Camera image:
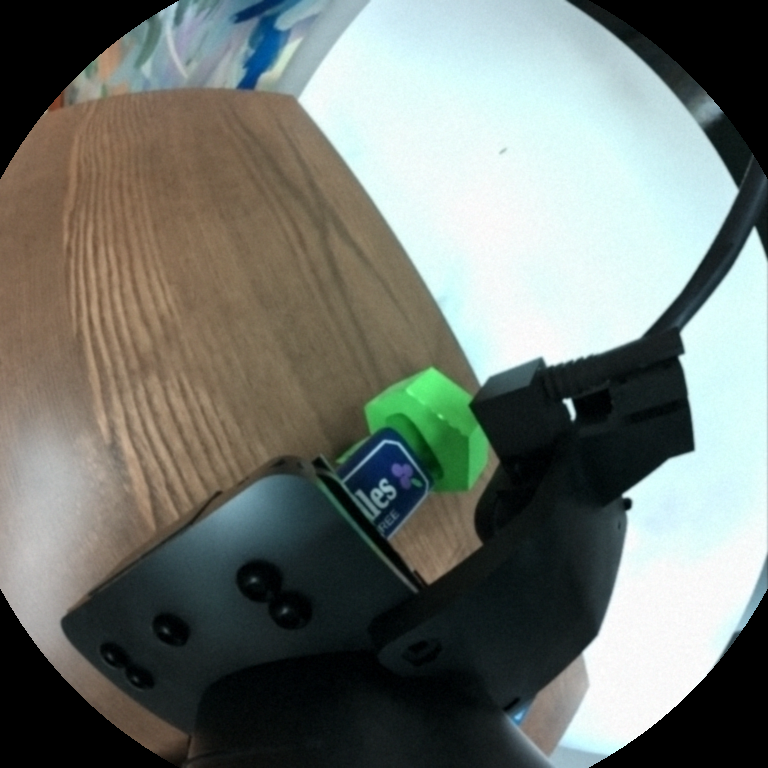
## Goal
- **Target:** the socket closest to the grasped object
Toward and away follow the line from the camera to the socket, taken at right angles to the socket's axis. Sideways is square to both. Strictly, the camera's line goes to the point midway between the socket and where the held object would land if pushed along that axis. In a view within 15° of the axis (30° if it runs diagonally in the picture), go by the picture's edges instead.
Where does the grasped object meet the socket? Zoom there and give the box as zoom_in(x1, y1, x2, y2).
zoom_in(330, 370, 490, 530)
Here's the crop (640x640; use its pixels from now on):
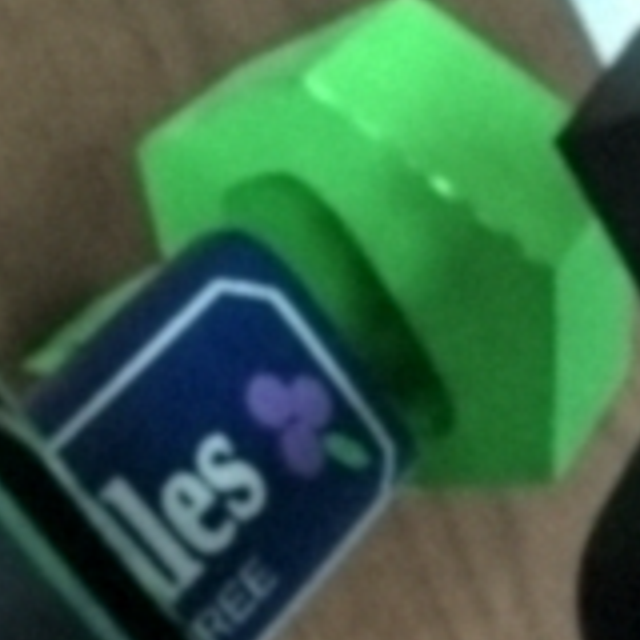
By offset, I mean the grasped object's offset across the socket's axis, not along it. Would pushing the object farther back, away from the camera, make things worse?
Yes
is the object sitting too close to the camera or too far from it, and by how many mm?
too far from the camera, 5.1 mm
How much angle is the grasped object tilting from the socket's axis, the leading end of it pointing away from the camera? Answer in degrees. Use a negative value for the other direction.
-7.9
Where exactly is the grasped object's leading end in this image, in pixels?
(308, 350)
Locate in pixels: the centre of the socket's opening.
(337, 315)
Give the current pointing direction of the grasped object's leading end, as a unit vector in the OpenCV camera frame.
[0.64, -0.55, 0.54]
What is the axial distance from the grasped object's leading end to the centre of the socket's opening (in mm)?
3.4
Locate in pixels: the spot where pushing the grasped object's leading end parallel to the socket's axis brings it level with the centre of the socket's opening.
(323, 334)
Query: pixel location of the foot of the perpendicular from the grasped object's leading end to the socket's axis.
(322, 332)
